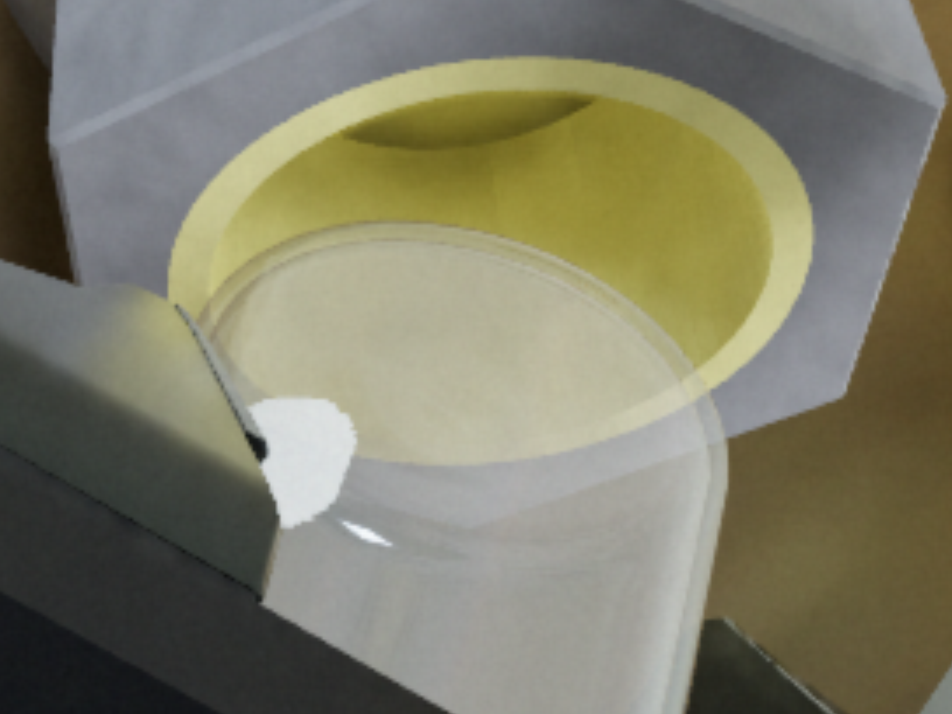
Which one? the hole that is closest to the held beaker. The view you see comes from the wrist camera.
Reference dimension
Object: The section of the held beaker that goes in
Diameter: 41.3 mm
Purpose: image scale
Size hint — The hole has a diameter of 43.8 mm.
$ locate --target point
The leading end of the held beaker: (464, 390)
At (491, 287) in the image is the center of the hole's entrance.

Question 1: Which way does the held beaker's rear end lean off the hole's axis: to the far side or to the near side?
Near side

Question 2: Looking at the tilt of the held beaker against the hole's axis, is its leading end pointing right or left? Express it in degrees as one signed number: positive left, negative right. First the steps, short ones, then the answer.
Leading end at (464, 390)
20 mm back along its center line: (392, 610)
If it were straight, that would be at (493, 629)
The difference has a component of 97.8 px left
At about 14.58 px/mm, that's 97.8 / 14.58 = 6.7 mm
Its rear end leans asin(6.7 / 20) = 20° that way, so its leading end points right
Final answer: -20

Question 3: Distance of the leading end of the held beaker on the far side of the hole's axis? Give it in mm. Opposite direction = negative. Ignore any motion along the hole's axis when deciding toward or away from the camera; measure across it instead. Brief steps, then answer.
Leading end at (464, 390), hole at (491, 287)
Gap along the axis ≈ 7.5 mm
Pushed straight in, it lands at (455, 312)
Its miss has a component of 20.2 px to the far side
Scale that way ≈ 7.8 px/mm
Offset = 20.2 / 7.8 = 2.6 mm
Final answer: +2.6

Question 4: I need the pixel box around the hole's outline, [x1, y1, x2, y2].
[209, 89, 771, 444]

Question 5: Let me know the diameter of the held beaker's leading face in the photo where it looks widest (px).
511 px

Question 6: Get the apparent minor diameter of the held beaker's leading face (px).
315 px

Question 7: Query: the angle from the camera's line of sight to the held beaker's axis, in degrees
52°

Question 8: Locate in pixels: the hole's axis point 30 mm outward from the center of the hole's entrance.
(540, 640)

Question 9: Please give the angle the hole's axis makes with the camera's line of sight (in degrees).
52°

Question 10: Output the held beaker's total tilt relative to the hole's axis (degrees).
21°
